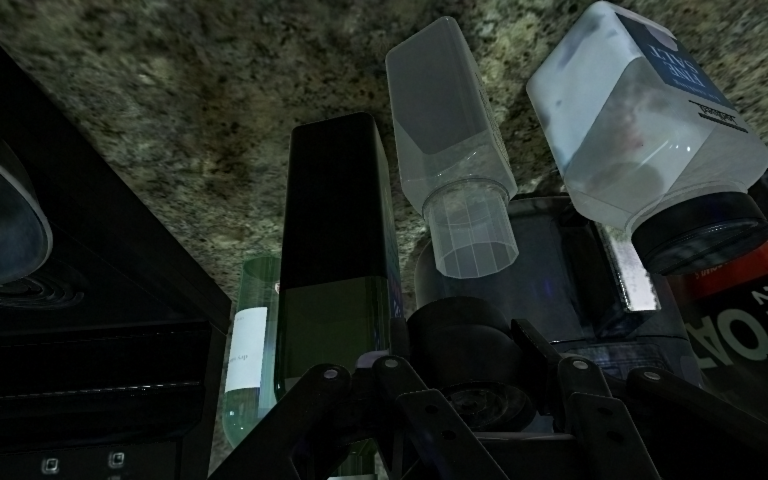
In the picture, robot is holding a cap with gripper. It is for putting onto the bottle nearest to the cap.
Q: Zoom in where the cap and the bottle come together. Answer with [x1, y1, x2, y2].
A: [330, 190, 620, 480]
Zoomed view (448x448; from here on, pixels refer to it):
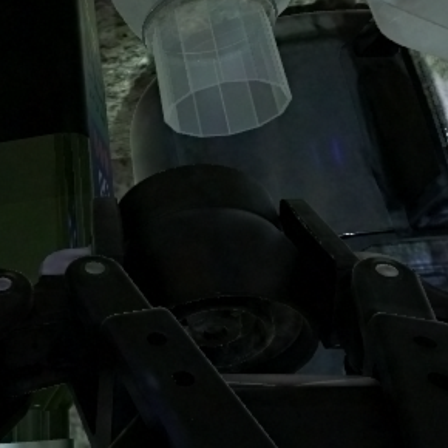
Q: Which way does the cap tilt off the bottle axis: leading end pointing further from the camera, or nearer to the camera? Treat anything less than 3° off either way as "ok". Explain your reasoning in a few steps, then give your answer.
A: If it were straight, the cap would be seen about 74° from end-on
It's seen about 51° from end-on
Its back end leans 74 - 51 = 23° nearer to the camera, so its leading end points further from the camera
=> further
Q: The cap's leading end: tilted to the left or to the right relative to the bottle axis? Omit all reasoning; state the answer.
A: left
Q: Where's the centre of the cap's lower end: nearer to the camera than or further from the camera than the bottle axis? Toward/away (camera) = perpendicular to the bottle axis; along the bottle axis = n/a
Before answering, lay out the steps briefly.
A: Leading end at (191, 221), bottle at (227, 110)
Gap along the axis ≈ 36.9 mm
Pushed straight on, it lands at (172, 109)
Its miss has a component of 10.6 px nearer to the camera
Scale that way ≈ 1.35 px/mm
Offset = 10.6 / 1.35 = 7.9 mm
=> nearer
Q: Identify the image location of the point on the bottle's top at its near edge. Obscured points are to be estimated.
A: (224, 80)
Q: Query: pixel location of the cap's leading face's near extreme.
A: (176, 166)
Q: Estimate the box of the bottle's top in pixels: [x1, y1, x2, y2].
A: [165, 78, 290, 136]
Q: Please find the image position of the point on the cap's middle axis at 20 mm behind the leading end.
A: (204, 281)
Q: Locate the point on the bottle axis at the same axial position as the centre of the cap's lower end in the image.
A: (252, 220)
